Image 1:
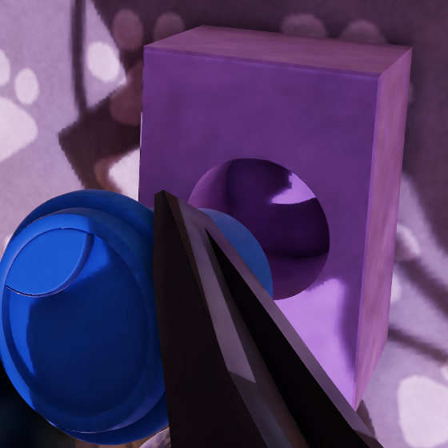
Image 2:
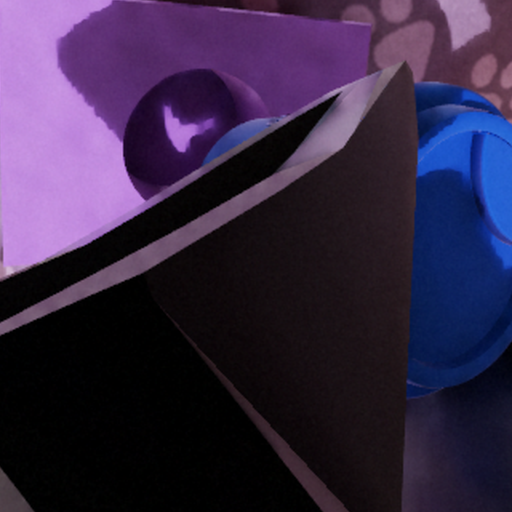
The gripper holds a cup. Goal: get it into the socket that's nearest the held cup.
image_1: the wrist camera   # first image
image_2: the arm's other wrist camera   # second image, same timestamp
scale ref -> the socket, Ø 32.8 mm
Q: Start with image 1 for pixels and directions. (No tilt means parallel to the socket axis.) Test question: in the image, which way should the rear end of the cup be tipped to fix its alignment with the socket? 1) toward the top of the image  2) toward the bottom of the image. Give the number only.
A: 2

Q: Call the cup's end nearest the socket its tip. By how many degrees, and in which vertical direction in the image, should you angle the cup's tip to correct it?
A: 12° up

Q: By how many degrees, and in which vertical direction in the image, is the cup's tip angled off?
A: 12° down

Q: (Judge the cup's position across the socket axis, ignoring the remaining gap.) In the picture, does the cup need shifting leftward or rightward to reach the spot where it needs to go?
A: It needs shifting leftward.

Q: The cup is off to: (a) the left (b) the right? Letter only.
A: b

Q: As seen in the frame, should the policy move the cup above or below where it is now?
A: Below

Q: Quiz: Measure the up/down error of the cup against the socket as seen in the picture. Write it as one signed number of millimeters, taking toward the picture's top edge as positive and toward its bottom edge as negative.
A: +1 mm

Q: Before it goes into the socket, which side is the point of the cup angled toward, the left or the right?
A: It's angled toward the right.

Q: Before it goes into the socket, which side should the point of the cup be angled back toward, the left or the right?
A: It should be angled back toward the left.
